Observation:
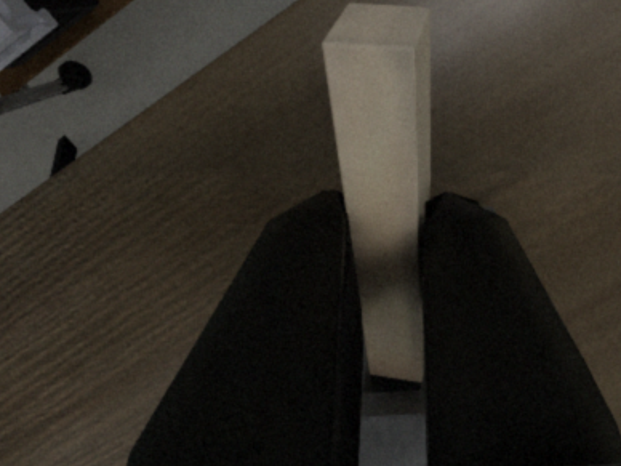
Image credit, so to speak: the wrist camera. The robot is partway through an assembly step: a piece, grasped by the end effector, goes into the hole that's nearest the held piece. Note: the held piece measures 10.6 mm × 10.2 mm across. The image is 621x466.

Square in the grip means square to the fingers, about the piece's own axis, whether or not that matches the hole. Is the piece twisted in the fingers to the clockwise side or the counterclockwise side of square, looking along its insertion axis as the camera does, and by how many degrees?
the clockwise side, 12 degrees
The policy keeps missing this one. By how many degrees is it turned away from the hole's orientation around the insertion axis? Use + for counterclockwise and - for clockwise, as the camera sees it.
-11°
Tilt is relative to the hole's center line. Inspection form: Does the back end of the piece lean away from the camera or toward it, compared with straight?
The back end leans 20° toward the camera.
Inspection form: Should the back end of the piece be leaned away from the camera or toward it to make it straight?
The back end should be leaned 20° away from the camera.
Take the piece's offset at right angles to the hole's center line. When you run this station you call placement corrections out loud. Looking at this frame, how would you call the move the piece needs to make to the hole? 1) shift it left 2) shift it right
1
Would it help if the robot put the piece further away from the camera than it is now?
Yes
